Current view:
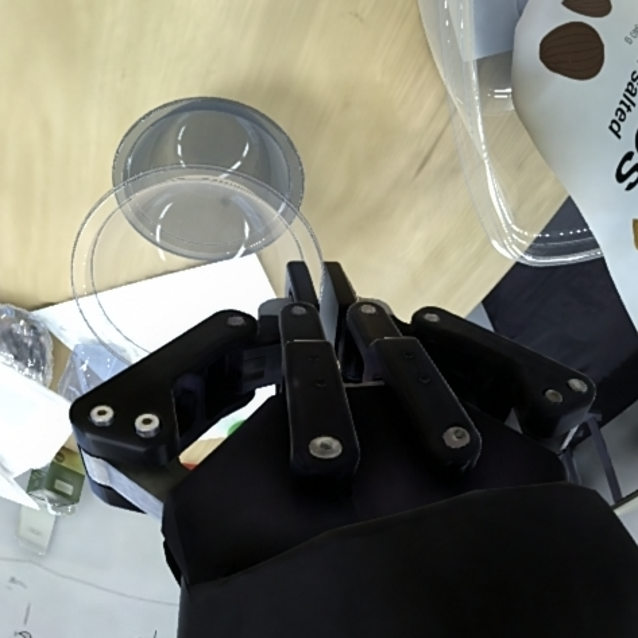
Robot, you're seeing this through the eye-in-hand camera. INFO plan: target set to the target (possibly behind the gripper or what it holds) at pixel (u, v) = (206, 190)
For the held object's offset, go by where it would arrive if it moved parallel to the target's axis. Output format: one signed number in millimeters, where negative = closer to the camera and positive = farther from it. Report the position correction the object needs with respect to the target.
-11.7

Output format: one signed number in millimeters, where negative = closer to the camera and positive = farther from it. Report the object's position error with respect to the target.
11.7

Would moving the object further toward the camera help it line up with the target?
Yes

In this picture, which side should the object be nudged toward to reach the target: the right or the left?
It should be nudged toward the left.

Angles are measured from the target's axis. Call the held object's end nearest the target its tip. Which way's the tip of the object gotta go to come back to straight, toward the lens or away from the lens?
Toward

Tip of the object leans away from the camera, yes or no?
Yes

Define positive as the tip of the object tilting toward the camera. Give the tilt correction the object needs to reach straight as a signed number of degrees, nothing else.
14.6
